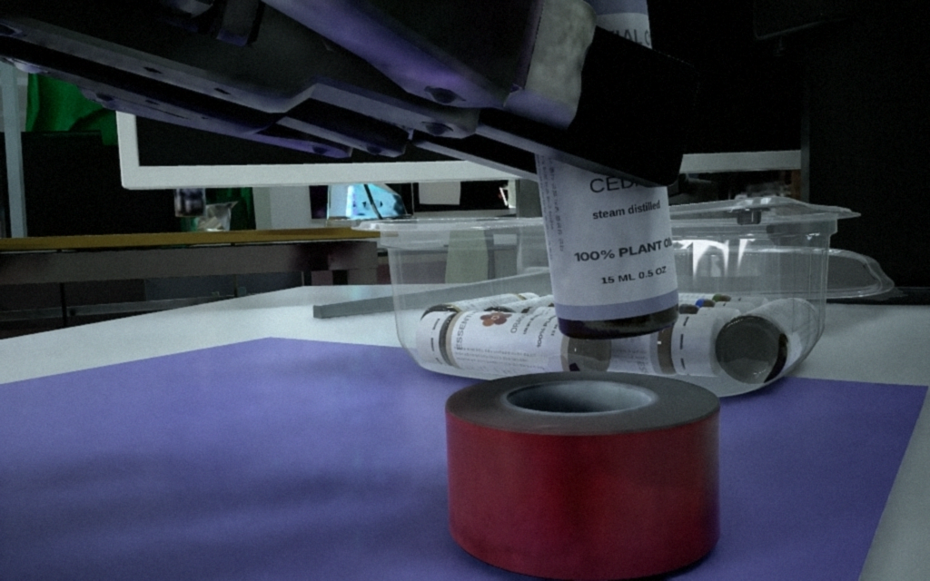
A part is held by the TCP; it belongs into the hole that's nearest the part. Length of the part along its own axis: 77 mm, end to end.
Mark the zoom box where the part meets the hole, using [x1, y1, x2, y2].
[440, 170, 780, 510]
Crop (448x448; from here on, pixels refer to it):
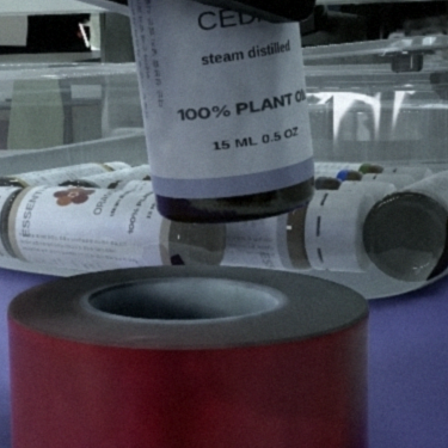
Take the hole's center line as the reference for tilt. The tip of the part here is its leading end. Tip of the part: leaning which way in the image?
Right
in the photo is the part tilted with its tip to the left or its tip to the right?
right
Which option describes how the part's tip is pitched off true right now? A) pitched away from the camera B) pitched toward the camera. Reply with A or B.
A
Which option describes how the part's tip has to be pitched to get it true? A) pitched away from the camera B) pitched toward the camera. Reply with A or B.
B
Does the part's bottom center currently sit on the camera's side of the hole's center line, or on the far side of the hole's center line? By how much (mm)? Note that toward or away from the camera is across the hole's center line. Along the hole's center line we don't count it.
Far side, 5.1 mm
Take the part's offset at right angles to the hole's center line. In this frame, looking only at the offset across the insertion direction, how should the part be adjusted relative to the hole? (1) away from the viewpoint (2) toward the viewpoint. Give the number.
2
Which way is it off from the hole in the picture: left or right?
Right
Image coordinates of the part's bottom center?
(235, 206)
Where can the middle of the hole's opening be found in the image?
(182, 298)
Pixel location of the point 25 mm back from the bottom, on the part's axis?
(215, 38)
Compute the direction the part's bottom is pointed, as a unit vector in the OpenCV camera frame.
[0.15, 0.98, 0.14]
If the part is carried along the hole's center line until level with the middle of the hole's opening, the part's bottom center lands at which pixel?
(237, 291)
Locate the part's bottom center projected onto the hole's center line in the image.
(180, 212)
